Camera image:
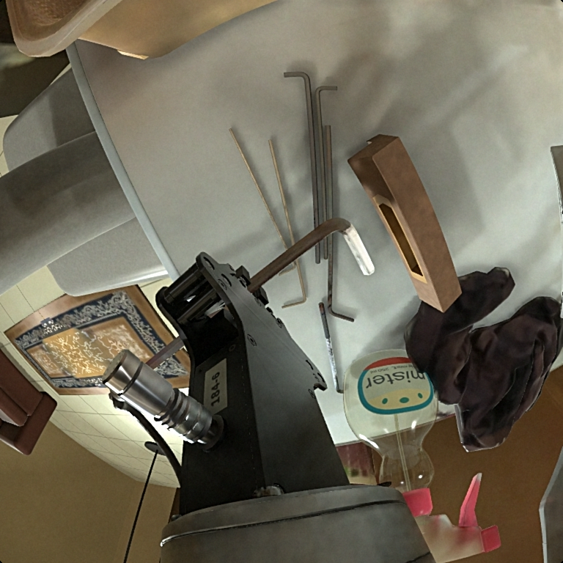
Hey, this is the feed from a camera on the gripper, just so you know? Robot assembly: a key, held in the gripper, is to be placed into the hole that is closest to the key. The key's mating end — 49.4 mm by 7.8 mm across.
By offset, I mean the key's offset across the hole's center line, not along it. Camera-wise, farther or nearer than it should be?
Farther
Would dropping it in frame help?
Yes
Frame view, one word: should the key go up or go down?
down
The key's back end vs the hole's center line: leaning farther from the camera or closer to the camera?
Farther
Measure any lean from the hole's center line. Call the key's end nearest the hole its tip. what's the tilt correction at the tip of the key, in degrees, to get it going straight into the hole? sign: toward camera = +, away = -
-5.9°
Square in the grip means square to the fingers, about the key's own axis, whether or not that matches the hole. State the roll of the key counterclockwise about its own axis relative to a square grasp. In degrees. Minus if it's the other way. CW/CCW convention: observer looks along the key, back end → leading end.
-1.7
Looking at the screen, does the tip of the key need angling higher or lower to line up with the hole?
Higher
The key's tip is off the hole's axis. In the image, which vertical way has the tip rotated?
Down
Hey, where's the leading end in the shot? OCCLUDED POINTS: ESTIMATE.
[361, 239]
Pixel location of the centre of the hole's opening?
[402, 241]
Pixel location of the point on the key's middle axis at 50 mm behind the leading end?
[300, 285]
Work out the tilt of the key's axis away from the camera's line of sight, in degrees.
77.8°
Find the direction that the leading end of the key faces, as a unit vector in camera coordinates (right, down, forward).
[0.79, -0.60, -0.11]
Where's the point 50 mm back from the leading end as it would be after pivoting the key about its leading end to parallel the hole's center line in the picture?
[302, 288]
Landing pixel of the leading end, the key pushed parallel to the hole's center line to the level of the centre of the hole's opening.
[374, 228]
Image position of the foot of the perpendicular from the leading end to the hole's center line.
[388, 253]
